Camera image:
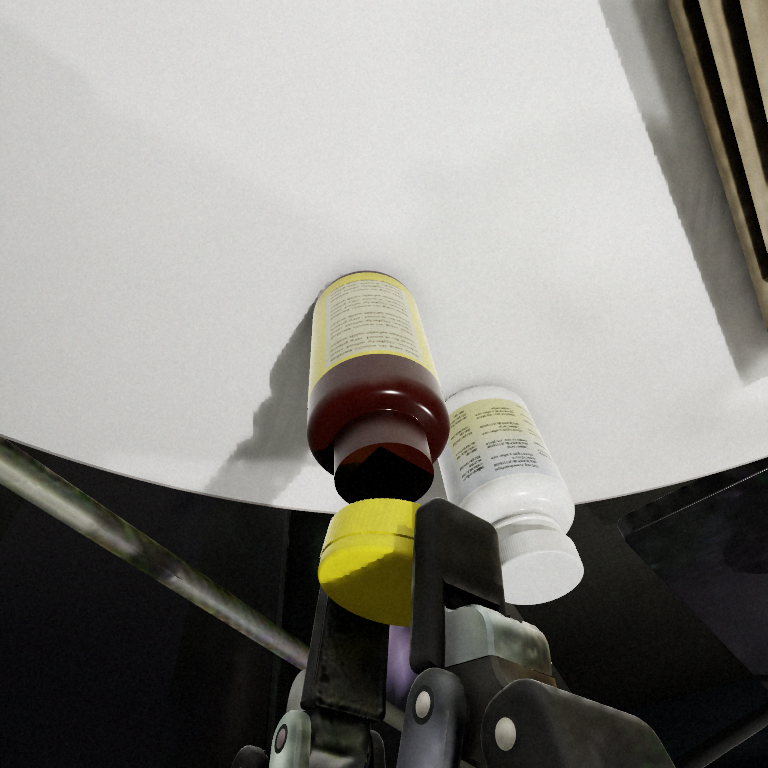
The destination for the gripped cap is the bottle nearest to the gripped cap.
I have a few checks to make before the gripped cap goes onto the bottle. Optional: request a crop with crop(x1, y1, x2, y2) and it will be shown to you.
crop(290, 350, 550, 610)
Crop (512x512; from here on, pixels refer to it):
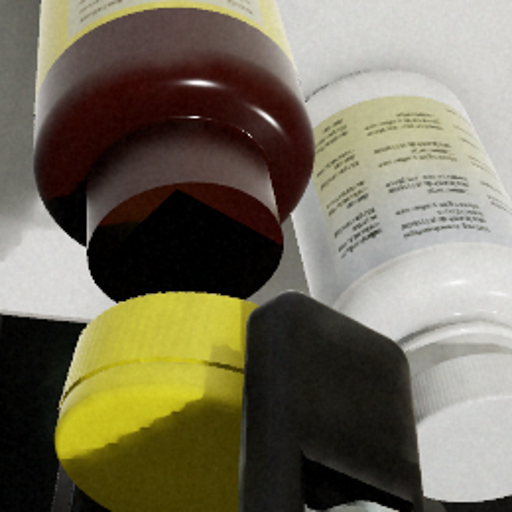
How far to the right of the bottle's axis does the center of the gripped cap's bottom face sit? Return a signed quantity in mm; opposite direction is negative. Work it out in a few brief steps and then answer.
Leading end at (213, 379), bottle at (186, 254)
Gap along the axis ≈ 24.1 mm
Pushed straight on, it lands at (197, 252)
Its miss has a component of 11.4 px to the right
Scale that way ≈ 6.17 px/mm
Offset = 11.4 / 6.17 = 1.8 mm
Answer: 1.8
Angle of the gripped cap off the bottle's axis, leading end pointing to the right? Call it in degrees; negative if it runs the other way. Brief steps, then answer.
Leading end at (213, 379)
10 mm back along its center line: (202, 445)
If it were straight, that would be at (222, 443)
The difference has a component of 19.6 px to the left
At about 7.46 px/mm, that's 19.6 / 7.46 = 2.6 mm
Its back end leans asin(2.6 / 10) = 15° that way, so its leading end points to the right
Answer: 15
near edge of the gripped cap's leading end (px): (202, 291)
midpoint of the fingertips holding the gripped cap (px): (222, 378)
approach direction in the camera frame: [-0.09, -0.60, 0.80]
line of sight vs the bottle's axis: 48 degrees
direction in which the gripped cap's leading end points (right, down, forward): [0.17, -0.63, 0.76]
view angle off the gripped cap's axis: 58 degrees
